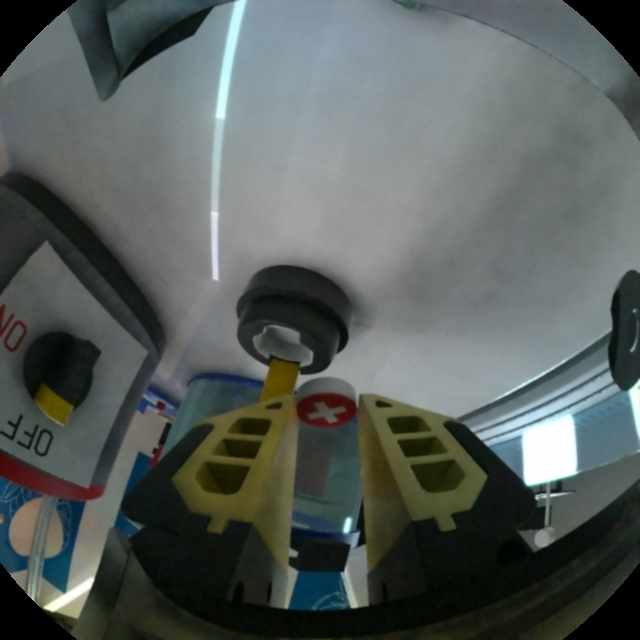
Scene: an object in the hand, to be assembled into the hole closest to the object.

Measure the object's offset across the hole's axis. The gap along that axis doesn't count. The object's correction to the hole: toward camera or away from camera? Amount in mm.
Away from camera, 4.4 mm.
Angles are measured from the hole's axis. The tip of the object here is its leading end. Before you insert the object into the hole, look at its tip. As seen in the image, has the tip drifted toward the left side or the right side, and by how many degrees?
The left side, 9.4 degrees
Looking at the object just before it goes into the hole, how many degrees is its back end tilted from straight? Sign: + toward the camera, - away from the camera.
+16.8°
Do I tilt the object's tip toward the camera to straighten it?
Yes.
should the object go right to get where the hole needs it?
no
